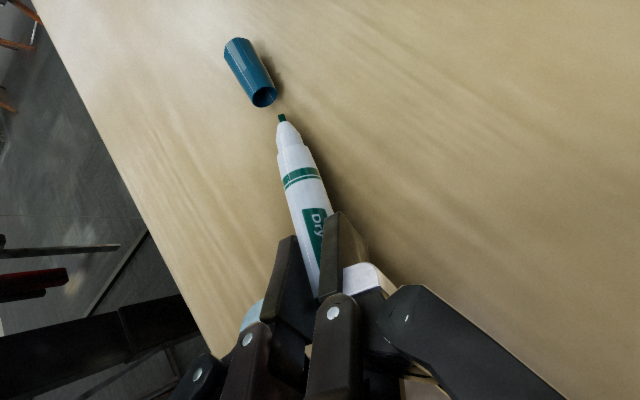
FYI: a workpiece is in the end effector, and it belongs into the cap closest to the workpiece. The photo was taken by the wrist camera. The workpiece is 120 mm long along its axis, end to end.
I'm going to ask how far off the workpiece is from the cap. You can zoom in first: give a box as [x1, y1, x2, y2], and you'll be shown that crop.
[220, 50, 320, 150]
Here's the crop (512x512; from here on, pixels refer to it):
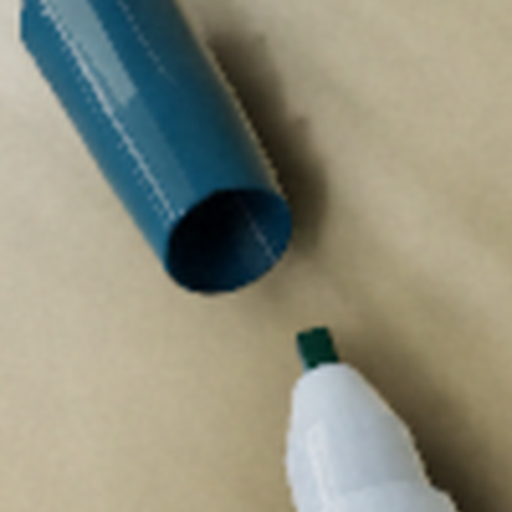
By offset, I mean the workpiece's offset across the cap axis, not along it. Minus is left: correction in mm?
-2.4 mm
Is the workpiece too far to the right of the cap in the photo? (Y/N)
Y
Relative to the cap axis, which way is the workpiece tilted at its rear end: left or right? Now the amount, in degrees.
10° left
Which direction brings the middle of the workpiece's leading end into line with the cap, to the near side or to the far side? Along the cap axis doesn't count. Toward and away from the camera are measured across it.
Near side
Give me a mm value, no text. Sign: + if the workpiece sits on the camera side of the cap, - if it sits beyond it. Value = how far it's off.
-2.6
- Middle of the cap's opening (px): [229, 241]
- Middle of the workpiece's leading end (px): [308, 330]
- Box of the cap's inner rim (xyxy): [166, 187, 289, 292]
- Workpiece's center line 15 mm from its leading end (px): [347, 454]
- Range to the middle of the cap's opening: 15.7 cm
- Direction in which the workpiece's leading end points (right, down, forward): [-0.30, -0.88, 0.36]
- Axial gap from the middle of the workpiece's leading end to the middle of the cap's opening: 11.9 mm
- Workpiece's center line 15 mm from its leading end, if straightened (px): [374, 445]
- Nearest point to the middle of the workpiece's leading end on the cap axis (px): [278, 328]
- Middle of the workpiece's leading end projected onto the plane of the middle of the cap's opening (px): [259, 245]
